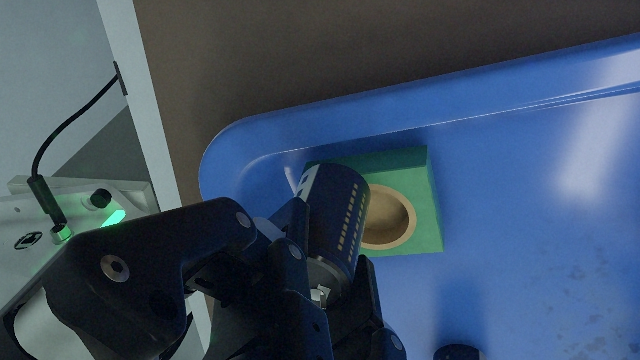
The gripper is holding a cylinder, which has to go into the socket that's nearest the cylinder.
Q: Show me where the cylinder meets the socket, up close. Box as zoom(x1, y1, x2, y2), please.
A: zoom(210, 40, 470, 300)
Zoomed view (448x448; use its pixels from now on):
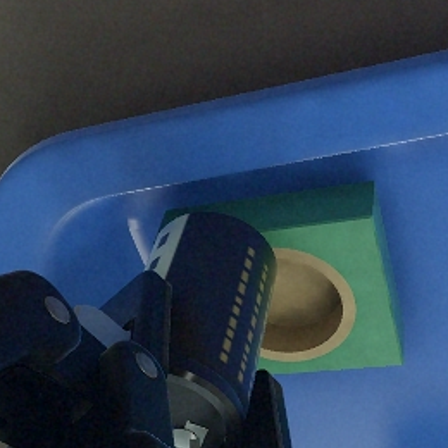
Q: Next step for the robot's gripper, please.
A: Shift the cylinder 18.6 mm right and 15.8 mm away from the camera. Then slide it straight in.
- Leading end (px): (215, 261)
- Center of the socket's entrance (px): (281, 307)
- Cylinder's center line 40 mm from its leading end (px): (178, 379)
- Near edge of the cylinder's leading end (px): (224, 211)
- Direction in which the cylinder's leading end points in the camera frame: [0.21, -0.59, 0.78]
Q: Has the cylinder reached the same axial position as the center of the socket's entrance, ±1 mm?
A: No
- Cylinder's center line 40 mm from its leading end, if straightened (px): (181, 377)
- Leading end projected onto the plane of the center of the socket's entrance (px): (220, 243)
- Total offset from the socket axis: 24.4 mm
